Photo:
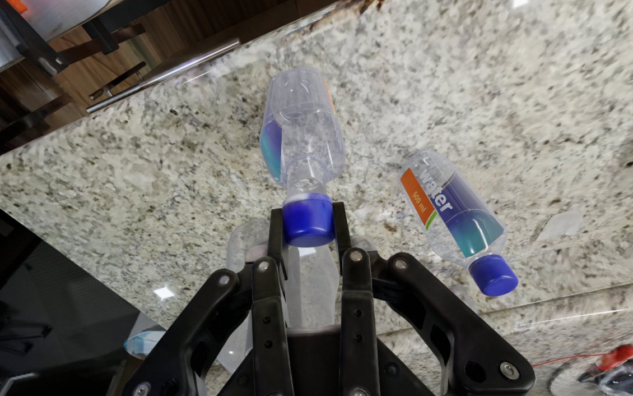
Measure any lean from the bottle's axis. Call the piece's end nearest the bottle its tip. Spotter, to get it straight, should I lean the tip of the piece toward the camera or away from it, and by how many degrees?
Away from the camera, 25°
